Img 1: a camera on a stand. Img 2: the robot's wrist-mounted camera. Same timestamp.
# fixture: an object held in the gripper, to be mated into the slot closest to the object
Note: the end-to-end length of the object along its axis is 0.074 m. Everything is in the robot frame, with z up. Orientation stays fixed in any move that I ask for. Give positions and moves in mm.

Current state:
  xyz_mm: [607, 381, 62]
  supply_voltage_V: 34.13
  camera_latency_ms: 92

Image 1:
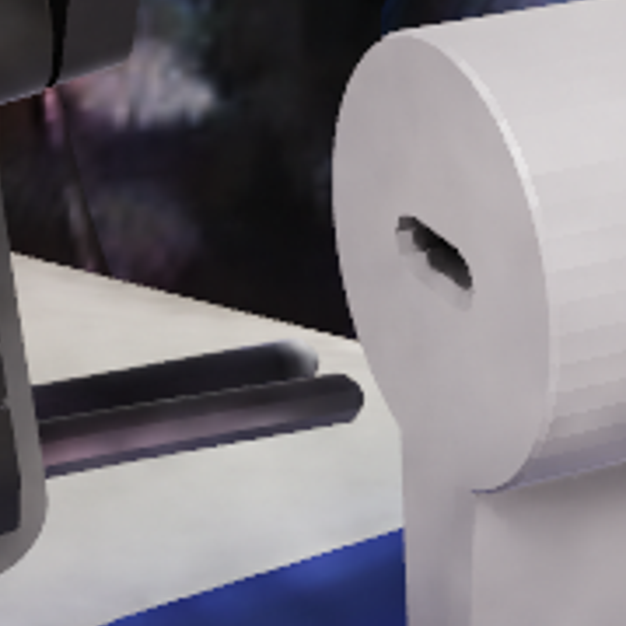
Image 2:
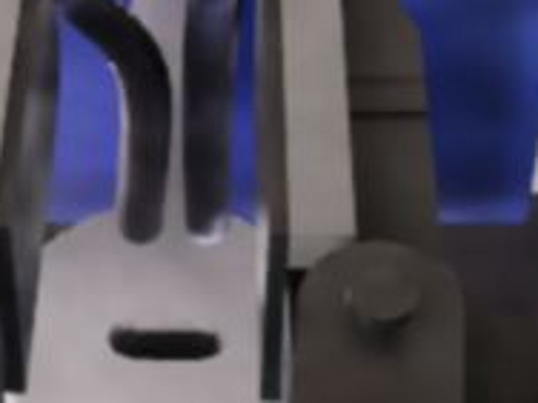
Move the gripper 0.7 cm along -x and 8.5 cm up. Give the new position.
[600, 381, 147]
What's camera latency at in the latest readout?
92 ms
